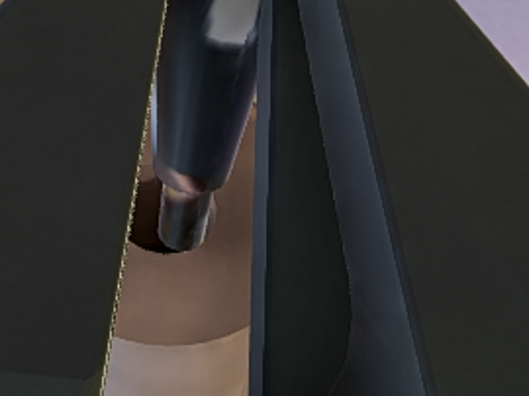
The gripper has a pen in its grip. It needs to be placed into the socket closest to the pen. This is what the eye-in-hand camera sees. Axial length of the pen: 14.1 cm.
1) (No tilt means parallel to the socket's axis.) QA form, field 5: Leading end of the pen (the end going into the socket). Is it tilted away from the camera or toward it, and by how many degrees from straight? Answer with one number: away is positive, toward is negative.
-10°

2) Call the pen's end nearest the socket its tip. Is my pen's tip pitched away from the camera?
No.

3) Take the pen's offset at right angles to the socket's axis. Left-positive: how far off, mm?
-2.7 mm

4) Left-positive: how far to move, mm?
2.7 mm

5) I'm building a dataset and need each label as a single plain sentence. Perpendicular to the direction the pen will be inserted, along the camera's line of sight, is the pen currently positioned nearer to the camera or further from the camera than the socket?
It is positioned nearer to the camera.
